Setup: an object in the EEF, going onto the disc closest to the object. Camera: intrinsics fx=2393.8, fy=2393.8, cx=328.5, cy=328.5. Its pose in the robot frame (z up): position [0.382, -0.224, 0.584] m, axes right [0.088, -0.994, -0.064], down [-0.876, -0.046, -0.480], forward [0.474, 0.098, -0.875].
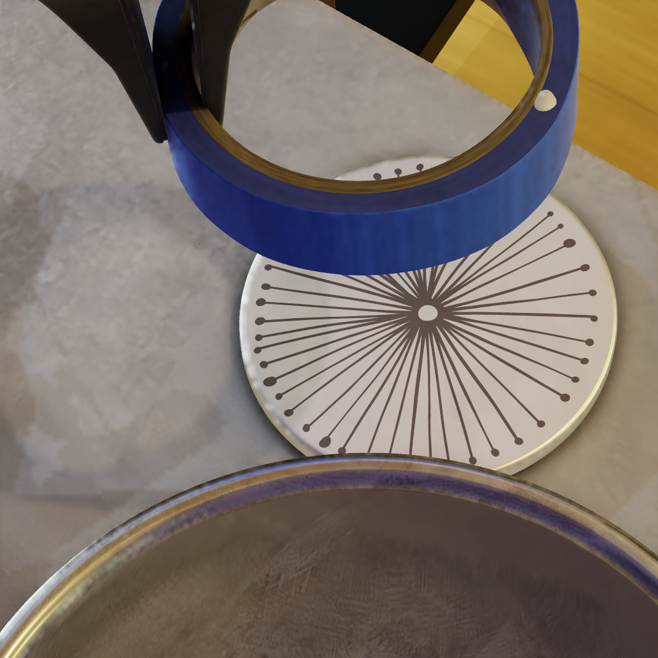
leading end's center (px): [372, 99]
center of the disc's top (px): [427, 312]
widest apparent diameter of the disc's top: 378 px
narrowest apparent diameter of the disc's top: 326 px
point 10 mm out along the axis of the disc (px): [426, 294]
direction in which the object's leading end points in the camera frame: [0.07, 0.51, 0.86]
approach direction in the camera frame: [0.06, 0.48, 0.87]
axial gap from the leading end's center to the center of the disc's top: 124.4 mm
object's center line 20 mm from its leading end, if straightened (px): [367, 48]
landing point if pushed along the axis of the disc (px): [394, 357]
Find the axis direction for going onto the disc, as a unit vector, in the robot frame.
[0.00, 0.00, -1.00]
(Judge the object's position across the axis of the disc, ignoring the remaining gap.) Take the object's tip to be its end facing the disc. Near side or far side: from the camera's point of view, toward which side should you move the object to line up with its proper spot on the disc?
Far side
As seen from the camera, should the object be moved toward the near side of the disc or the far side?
far
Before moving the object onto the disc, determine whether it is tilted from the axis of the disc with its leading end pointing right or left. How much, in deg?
0°
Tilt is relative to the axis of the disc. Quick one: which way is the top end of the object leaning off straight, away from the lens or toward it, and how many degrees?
Away from the lens, 2°
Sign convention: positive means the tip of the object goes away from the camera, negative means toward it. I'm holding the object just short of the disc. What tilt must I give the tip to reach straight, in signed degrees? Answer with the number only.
2
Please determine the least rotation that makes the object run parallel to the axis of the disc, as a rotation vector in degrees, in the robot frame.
[1, -2, 0]
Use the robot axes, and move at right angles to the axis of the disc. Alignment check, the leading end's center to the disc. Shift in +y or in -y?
-y
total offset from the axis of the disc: 16.5 mm
